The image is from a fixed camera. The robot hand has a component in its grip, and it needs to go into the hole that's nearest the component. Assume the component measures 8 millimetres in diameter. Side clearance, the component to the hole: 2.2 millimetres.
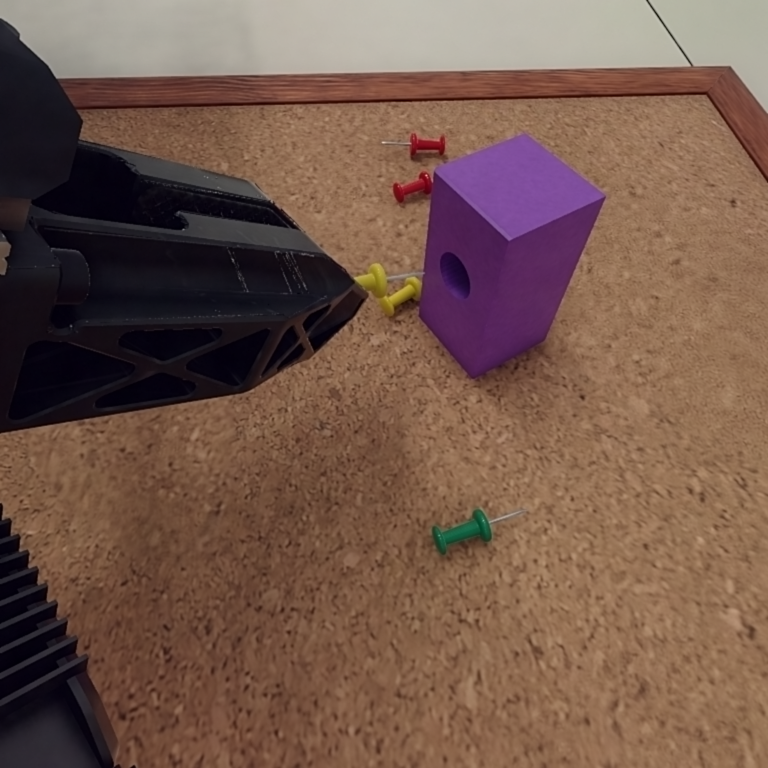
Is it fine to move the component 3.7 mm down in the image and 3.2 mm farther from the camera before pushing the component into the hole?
Not yet. Tilt the component's tail end 13° down in the image, pivoting on its leading end. Then make that move, and slide it straight in.

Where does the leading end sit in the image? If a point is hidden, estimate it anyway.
(425, 272)

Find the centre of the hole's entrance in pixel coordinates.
(454, 276)

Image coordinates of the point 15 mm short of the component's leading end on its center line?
(365, 283)

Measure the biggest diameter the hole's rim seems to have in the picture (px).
51 px

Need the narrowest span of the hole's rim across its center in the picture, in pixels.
25 px

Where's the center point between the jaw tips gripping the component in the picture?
(344, 286)

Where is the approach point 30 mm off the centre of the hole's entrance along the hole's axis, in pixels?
(349, 325)

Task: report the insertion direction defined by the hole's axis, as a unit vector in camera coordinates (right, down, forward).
[0.85, -0.44, 0.30]

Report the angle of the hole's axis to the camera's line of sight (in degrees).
61°

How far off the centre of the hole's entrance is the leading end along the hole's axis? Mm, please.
8.6 mm

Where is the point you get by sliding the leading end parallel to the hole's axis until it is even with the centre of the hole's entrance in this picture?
(454, 259)
